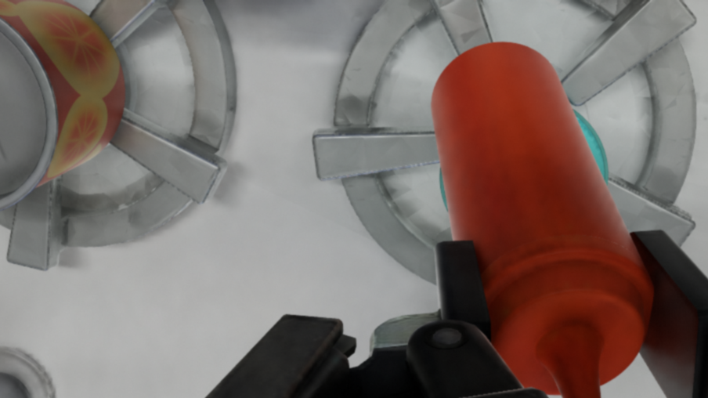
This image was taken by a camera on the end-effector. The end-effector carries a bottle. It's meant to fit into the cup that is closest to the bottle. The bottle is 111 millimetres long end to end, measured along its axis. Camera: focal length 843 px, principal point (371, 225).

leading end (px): (495, 101)
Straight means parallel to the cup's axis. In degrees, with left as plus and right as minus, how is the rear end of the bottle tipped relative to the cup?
-7°
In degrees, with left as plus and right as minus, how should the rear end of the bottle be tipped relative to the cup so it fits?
+7°
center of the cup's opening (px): (522, 178)
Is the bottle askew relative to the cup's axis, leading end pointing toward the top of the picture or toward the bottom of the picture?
up
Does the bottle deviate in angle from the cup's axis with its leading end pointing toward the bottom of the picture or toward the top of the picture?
up
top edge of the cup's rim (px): (527, 98)
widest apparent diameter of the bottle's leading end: 132 px
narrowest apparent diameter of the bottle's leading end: 113 px
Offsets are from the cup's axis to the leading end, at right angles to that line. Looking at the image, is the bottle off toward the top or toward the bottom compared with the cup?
It's off toward the top of the image.
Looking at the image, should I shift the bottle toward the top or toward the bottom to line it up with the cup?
Shift it toward the bottom of the image.
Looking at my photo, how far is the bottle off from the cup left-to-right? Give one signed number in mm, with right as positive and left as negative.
-9.1 mm
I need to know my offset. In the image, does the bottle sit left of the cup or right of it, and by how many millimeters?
Left of it, 9.1 mm
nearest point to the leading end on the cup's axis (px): (525, 188)
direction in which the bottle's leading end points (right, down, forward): [-0.03, -0.59, 0.80]
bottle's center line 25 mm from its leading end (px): (510, 151)
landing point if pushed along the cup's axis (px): (494, 95)
